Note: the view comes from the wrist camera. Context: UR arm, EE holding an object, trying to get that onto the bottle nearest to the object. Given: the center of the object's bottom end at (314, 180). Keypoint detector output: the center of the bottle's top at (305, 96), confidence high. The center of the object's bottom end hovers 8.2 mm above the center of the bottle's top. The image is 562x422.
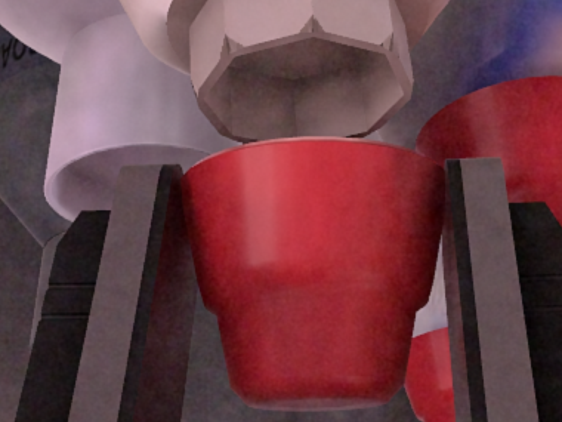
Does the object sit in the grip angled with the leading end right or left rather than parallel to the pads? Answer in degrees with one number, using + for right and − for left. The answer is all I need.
-1
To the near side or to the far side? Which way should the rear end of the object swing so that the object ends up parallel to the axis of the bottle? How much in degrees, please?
Near side, 10 degrees
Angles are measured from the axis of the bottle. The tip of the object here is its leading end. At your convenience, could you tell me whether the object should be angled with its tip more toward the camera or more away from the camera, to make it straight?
Away
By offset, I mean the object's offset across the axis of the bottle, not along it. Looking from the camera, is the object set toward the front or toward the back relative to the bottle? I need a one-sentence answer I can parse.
It is set toward the back.
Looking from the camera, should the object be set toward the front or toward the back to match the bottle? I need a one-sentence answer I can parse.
It should be set toward the front.
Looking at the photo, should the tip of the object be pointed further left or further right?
It should be pointed further left.
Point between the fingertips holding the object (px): (315, 241)
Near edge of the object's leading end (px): (308, 133)
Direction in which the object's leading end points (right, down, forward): [-0.02, -0.93, 0.37]
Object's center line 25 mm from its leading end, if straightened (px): (332, 367)
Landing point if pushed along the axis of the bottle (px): (309, 127)
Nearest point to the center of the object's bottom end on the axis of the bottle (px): (311, 151)
